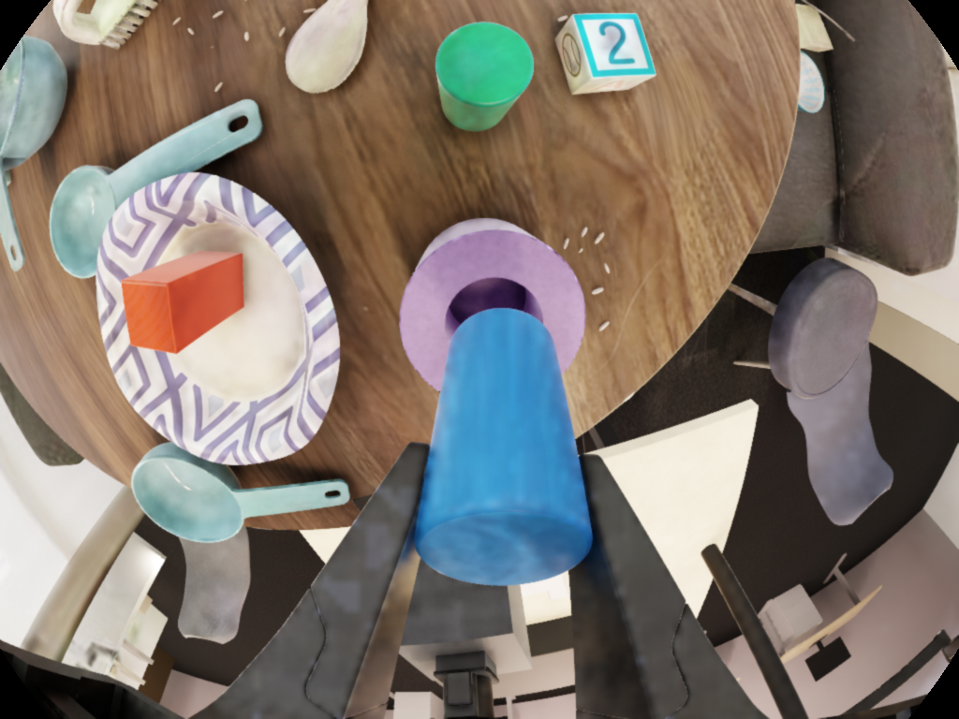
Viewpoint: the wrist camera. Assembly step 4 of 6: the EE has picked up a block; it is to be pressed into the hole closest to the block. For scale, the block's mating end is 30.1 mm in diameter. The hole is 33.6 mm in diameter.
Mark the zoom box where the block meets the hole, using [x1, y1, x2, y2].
[280, 200, 750, 670]
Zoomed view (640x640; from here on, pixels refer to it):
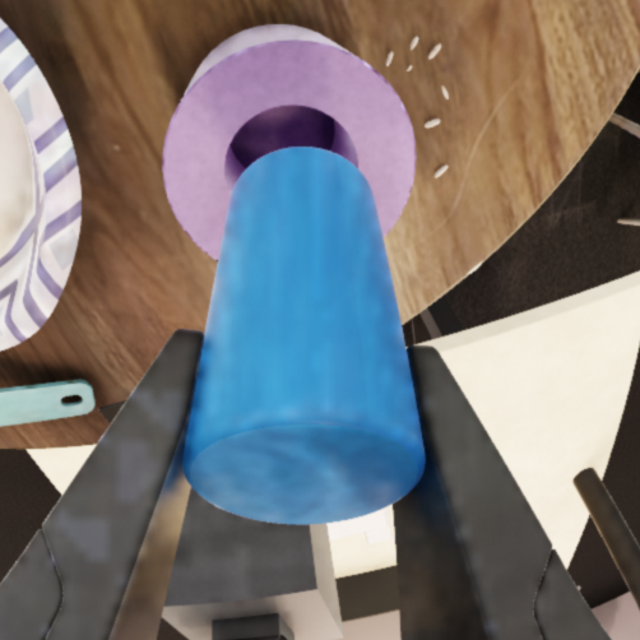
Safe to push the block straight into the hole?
No. Tilt the block's back end 7° right and 8° towards the camera, pivoting on its leading end. Then guide it straight in.
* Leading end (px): (302, 209)
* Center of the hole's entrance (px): (292, 170)
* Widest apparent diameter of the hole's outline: 134 px
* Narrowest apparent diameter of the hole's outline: 125 px
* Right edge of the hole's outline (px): (357, 153)
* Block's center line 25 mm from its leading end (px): (304, 292)
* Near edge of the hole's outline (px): (275, 106)
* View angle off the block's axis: 34°
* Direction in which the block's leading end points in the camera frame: [0.03, -0.57, 0.82]
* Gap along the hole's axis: 24.7 mm
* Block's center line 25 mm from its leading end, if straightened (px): (318, 272)
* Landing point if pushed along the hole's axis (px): (291, 168)
